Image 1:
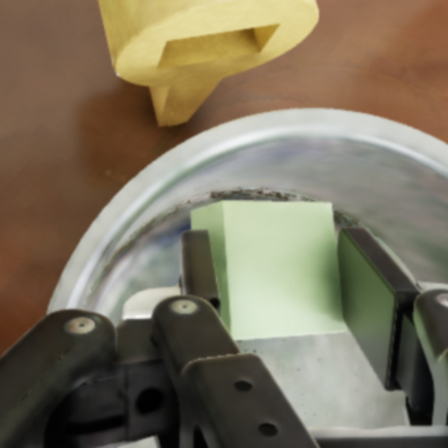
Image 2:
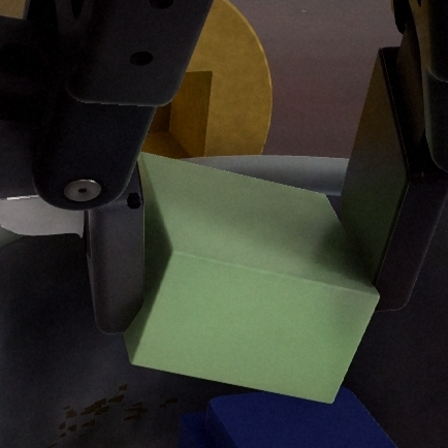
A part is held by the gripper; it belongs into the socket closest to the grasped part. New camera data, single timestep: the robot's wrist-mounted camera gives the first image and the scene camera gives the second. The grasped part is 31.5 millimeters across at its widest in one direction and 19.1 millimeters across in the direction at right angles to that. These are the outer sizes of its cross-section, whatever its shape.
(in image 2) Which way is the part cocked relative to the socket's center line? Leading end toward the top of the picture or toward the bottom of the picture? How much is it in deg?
1 degree up
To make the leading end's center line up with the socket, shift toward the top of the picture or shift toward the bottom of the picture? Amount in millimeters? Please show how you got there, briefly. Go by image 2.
Leading end at [214, 224], socket at [125, 126]
Gap along the axis ≈ 46.6 mm
Pushed straight in, it lands at [122, 113]
Its miss has a component of 12.7 px toward the top of the picture
Scale that way ≈ 4.96 px/mm
Offset = 12.7 / 4.96 = 2.6 mm
Answer: 2.6 mm down
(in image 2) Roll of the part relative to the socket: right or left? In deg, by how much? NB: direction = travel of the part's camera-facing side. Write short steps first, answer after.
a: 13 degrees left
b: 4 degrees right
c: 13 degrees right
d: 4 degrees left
Across its leading end, its midline runs from [120, 203] to [304, 244]
Matched to the socket, that would run from [116, 223] to [310, 225]
So it's rolled about 13° right
Answer: c
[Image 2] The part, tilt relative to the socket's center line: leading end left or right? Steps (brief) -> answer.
Leading end at [214, 224]
30 mm back along its center line: [252, 324]
If it were straight, that would be at [291, 316]
The difference has a component of 37.2 px left
At about 6.58 px/mm, that's 37.2 / 6.58 = 5.7 mm
Its rear end leans asin(5.7 / 30) = 11° that way, so its leading end points right
Answer: Right
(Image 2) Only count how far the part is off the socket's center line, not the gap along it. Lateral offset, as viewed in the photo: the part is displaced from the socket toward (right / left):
Left
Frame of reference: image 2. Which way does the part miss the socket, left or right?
left
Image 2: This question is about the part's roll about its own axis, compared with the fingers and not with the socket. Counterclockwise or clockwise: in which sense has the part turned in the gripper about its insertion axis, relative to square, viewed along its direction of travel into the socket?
Clockwise
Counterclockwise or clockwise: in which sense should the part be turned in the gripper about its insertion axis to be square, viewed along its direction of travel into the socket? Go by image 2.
Counterclockwise
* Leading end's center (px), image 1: [260, 206]
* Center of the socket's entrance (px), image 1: [216, 47]
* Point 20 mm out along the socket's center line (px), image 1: [234, 113]
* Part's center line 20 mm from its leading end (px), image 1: [266, 286]
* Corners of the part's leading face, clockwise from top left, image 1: [189, 211], [222, 200], [332, 202], [291, 212]
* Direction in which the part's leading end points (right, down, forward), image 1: [-0.04, -0.96, 0.27]
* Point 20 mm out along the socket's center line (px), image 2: [162, 170]
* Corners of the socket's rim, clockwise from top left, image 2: [44, 79], [212, 70], [202, 170], [38, 181]
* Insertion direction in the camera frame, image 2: [-0.29, -0.44, 0.85]
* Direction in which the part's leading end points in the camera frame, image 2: [-0.11, -0.48, 0.87]
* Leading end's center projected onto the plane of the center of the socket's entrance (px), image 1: [215, 44]
